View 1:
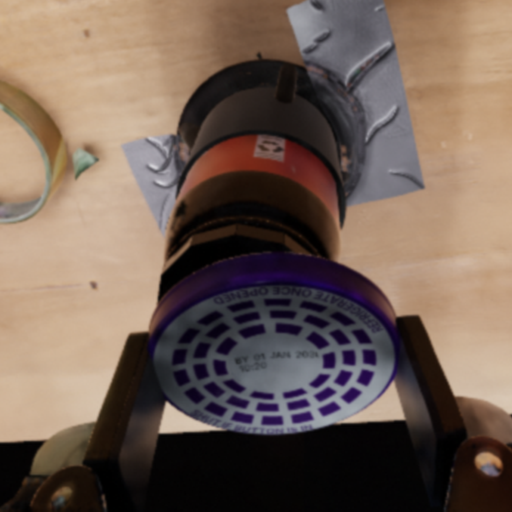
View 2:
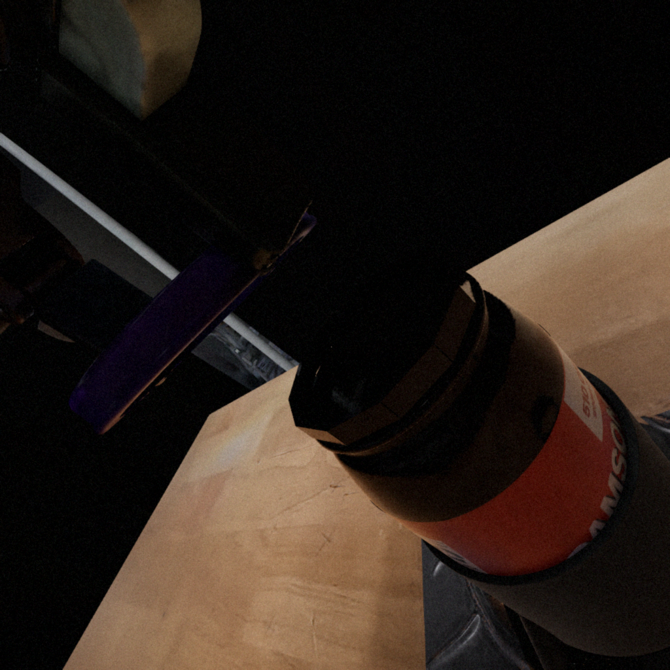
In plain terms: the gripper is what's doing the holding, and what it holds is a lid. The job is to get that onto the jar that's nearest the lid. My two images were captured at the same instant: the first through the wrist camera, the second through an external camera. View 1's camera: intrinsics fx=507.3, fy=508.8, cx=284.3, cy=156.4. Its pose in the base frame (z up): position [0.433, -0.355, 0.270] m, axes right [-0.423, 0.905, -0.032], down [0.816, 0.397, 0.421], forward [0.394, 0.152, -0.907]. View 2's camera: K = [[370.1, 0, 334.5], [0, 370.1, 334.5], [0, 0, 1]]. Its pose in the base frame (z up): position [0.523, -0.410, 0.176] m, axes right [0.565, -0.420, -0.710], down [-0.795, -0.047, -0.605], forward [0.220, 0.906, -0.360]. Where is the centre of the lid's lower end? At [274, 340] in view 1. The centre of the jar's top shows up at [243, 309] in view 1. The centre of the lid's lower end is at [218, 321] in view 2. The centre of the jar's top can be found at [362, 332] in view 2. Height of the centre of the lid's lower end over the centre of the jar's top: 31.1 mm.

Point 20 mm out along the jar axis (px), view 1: [236, 354]
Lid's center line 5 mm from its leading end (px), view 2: [202, 306]
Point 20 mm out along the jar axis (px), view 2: [308, 284]
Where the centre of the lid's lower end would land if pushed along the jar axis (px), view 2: [313, 392]
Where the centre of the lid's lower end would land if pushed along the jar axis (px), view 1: [279, 269]
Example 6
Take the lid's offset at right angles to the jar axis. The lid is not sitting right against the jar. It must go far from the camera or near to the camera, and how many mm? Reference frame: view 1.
Far from the camera, by 18 mm.
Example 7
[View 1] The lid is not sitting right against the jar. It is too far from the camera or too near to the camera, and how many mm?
Too near to the camera, by 18 mm.
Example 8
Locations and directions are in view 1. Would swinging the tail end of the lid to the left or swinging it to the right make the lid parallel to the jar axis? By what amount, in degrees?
5° left
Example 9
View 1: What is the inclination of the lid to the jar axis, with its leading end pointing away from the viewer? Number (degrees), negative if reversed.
-8
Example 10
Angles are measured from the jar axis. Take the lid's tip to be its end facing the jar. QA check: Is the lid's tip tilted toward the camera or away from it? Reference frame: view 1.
The tip is tilted 8° toward the camera.
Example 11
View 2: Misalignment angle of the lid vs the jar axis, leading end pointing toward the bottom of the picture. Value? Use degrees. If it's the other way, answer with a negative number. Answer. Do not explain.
5
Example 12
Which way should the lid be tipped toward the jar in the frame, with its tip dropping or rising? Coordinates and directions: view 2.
rising
